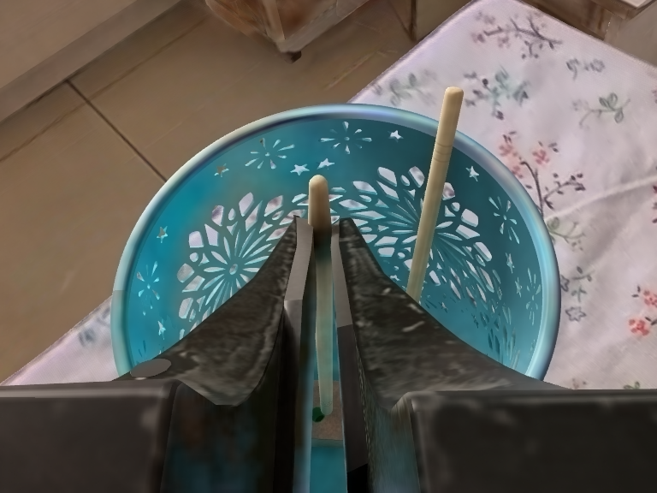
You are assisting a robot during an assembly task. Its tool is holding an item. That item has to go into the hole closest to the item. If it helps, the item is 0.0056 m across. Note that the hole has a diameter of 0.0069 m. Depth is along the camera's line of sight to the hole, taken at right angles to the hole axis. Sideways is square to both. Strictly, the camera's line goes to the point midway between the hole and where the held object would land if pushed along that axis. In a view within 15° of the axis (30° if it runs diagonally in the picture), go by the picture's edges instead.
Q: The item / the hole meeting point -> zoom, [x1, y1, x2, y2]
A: [270, 360, 370, 460]
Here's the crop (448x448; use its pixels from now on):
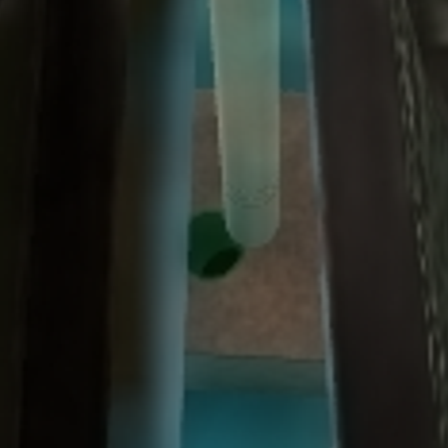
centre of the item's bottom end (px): [252, 222]
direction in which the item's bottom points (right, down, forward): [0.01, 0.47, 0.88]
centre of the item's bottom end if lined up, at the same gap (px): [201, 230]
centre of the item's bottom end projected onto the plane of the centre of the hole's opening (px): [259, 236]

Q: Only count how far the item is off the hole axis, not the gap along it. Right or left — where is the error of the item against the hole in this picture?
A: Right

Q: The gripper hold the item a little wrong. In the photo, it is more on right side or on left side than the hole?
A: Right side

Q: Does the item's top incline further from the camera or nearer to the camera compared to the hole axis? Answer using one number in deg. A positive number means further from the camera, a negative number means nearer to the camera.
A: -5

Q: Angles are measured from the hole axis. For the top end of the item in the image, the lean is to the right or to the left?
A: right

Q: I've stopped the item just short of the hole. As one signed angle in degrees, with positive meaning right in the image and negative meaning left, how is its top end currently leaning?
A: 6°
